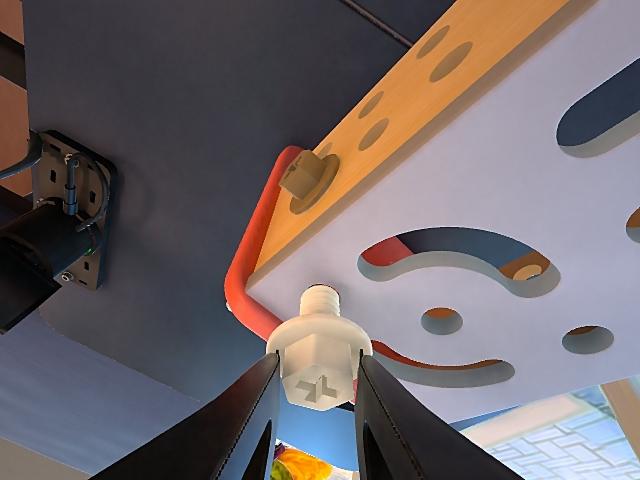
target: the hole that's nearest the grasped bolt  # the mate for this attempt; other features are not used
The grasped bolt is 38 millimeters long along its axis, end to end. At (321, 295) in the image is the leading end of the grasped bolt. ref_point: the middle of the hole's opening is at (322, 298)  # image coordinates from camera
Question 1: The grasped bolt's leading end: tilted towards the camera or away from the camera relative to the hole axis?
away
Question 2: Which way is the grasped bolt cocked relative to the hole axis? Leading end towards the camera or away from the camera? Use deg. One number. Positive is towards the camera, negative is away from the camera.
-5
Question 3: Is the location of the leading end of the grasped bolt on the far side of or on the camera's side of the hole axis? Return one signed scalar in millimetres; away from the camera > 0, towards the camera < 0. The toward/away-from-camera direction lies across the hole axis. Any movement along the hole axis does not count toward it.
-7
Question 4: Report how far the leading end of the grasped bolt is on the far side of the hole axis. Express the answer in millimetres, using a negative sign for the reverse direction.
-7
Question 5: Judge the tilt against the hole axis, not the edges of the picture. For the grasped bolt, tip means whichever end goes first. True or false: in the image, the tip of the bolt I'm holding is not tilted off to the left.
False
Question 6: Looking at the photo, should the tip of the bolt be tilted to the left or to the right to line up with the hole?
To the right.
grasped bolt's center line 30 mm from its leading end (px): (320, 363)
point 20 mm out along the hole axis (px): (311, 338)
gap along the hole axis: 6 mm
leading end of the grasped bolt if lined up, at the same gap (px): (319, 308)
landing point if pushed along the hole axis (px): (323, 285)
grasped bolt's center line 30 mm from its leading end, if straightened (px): (301, 364)
